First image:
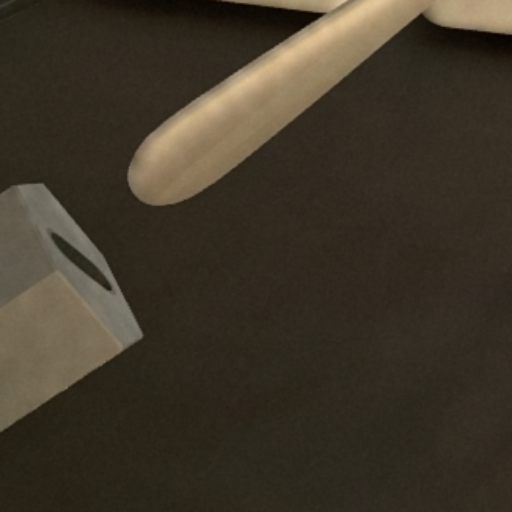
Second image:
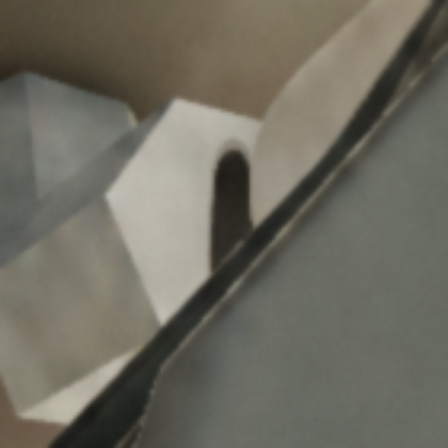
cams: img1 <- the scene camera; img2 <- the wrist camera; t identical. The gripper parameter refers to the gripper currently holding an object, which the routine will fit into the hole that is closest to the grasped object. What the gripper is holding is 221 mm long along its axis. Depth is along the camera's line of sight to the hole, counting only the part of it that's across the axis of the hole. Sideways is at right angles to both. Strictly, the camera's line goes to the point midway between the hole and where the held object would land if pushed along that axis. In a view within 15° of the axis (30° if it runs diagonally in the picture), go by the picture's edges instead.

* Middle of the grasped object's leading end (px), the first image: [134, 193]
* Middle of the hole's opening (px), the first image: [82, 262]
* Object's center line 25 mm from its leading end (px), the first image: [250, 108]
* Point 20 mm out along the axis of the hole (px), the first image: [177, 198]
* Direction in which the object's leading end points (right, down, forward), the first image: [-0.80, 0.59, -0.07]
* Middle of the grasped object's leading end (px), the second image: [257, 197]
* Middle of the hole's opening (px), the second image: [232, 224]
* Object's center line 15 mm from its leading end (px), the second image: [309, 143]
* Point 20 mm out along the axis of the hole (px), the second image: [312, 173]
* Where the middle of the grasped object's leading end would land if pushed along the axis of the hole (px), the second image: [202, 232]
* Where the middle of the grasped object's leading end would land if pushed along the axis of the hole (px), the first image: [67, 238]

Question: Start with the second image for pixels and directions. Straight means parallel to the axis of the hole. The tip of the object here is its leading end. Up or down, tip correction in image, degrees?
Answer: Up 8°

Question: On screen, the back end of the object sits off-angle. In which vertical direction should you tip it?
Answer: Down

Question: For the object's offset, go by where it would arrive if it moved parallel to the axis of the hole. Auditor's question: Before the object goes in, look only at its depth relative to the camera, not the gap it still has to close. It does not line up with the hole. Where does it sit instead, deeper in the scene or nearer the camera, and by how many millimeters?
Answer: Nearer the camera, 4.7 mm

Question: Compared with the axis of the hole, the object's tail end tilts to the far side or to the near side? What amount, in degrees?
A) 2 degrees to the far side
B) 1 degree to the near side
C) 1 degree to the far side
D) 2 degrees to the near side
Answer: D

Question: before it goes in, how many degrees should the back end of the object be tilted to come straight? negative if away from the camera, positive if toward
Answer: -2°

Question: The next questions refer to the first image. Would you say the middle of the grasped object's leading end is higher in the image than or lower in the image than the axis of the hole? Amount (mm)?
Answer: 4.8 mm higher
